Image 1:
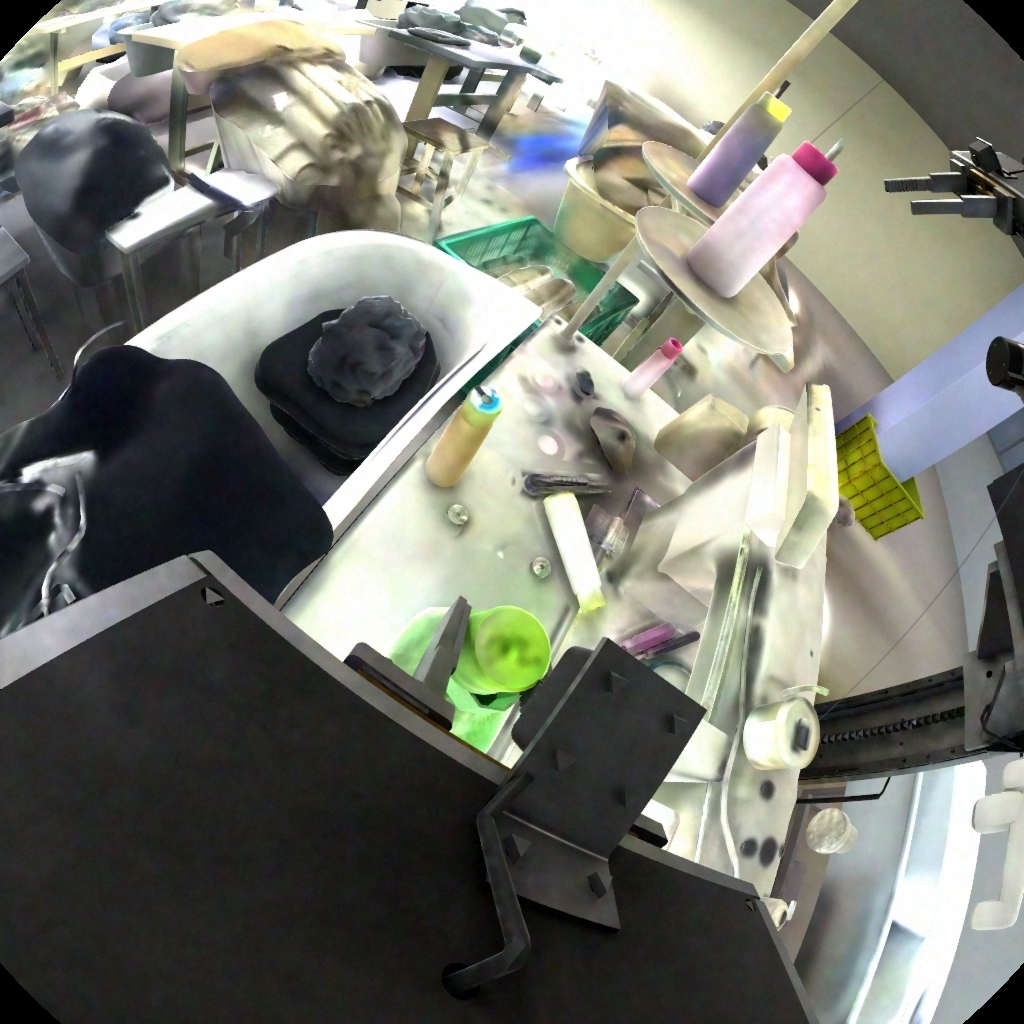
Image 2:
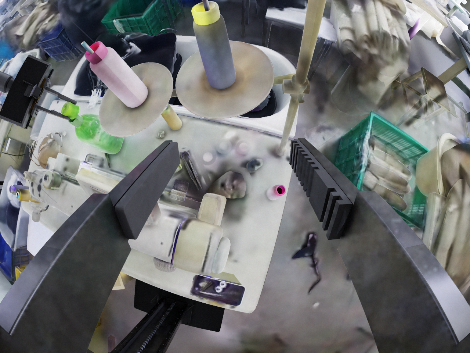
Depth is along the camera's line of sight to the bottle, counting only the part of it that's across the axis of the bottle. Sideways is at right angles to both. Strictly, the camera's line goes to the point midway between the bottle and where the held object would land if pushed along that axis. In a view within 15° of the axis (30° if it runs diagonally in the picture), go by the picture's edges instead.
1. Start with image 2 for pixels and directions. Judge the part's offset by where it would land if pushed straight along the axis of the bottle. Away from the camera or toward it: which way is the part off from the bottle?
toward

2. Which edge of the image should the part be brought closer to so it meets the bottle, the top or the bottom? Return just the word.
bottom

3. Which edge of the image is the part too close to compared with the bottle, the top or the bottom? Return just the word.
top
